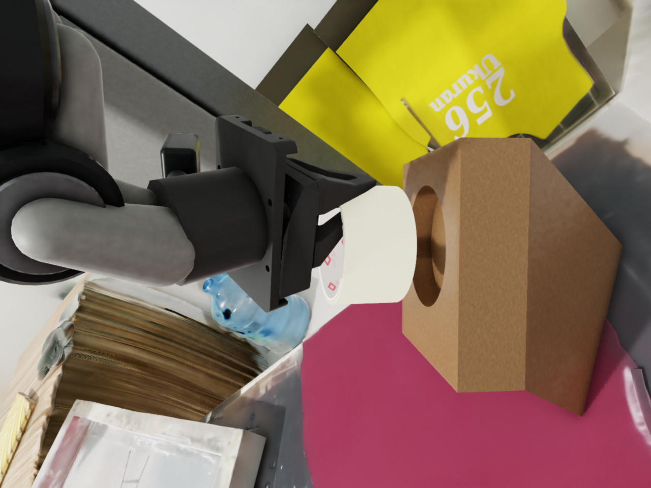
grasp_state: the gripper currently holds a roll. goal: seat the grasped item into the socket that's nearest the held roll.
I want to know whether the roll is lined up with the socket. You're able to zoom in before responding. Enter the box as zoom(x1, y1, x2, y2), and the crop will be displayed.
zoom(270, 90, 520, 340)
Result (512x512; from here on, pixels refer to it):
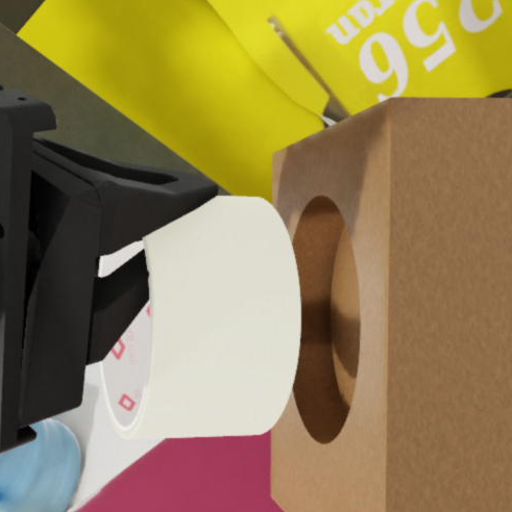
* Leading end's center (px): [251, 315]
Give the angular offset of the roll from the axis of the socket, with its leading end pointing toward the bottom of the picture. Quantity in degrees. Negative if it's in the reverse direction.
0
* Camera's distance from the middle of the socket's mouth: 33.1 cm
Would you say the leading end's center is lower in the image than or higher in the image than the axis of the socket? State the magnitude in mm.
Higher, 1.6 mm
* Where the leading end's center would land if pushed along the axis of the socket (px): [318, 315]
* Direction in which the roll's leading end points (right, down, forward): [0.98, 0.00, 0.22]
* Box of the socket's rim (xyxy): [285, 196, 360, 443]
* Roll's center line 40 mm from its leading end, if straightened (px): [140, 317]
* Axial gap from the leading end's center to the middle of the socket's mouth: 24.6 mm
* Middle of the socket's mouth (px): [317, 319]
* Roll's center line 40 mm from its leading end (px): [143, 316]
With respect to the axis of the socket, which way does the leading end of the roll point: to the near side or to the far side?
Far side
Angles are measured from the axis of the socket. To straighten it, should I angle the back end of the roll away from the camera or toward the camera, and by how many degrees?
Away from the camera, 9 degrees
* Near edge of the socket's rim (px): [360, 319]
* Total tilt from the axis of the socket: 9°
